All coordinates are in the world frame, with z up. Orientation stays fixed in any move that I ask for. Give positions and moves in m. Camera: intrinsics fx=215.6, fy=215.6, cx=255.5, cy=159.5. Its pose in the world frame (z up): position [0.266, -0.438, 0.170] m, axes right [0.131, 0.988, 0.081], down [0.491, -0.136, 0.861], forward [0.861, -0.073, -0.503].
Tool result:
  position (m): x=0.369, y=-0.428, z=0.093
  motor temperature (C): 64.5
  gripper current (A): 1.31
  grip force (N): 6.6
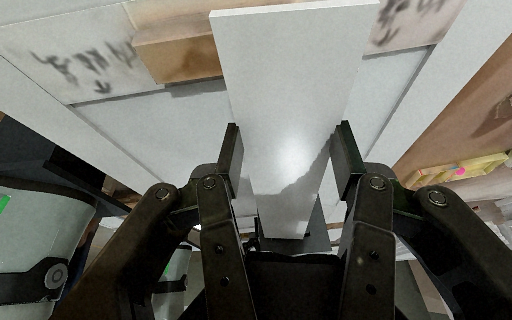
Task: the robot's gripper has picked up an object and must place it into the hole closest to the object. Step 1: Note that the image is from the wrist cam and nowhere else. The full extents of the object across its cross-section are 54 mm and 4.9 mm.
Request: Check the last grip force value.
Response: 6.6 N
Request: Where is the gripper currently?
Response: x=0.369, y=-0.428, z=0.093
